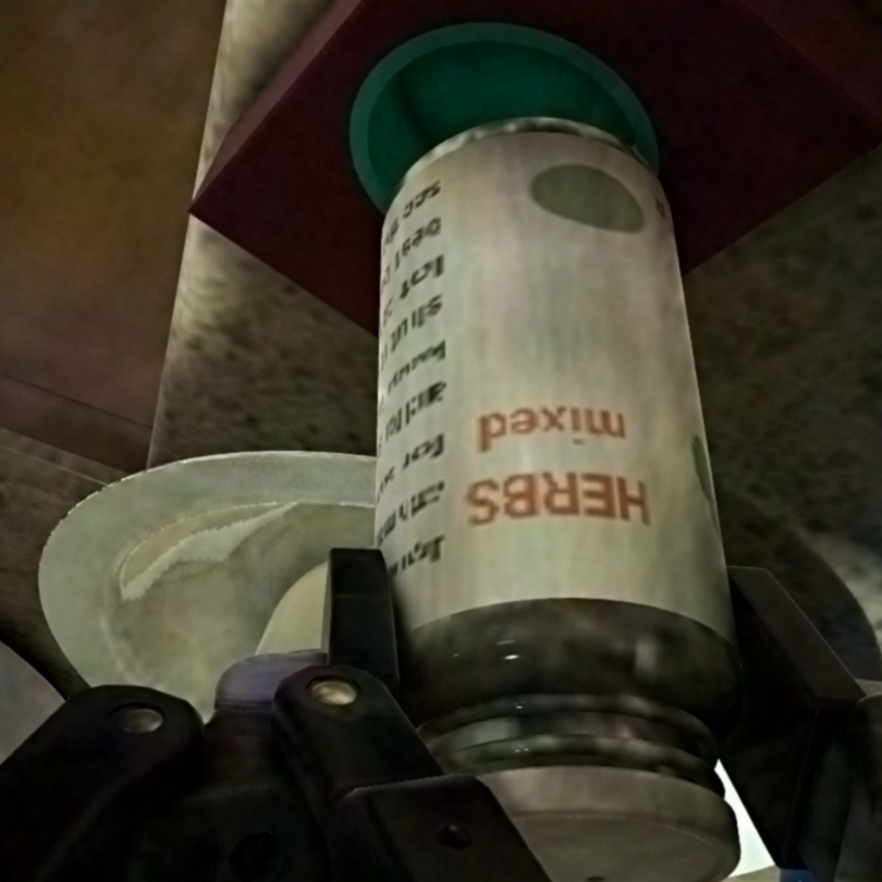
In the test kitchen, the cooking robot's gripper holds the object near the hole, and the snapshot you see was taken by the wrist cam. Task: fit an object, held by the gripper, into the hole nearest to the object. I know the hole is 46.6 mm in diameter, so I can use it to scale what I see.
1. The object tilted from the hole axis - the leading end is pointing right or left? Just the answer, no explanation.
left
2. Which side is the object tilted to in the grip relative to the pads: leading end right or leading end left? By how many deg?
0 deg
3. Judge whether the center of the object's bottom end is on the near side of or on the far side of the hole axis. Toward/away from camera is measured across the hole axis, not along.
near side
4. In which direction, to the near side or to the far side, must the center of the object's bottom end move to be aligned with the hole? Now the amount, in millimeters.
far side, 1.6 mm
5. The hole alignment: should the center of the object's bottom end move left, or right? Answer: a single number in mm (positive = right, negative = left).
-6.4
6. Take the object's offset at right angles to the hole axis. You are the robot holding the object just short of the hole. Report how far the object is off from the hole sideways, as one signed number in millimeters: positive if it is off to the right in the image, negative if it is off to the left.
+6.4 mm
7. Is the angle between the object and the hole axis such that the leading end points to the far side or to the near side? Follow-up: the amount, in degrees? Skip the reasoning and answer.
near side, 1 deg
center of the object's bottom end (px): (523, 215)
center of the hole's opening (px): (499, 159)
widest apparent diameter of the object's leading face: 270 px
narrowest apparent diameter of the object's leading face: 191 px
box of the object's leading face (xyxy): [390, 111, 659, 303]
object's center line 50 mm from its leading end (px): (539, 471)
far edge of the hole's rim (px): (473, 255)
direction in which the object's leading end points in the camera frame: [0.03, -0.82, 0.57]
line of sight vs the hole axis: 40 deg
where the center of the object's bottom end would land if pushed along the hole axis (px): (537, 162)
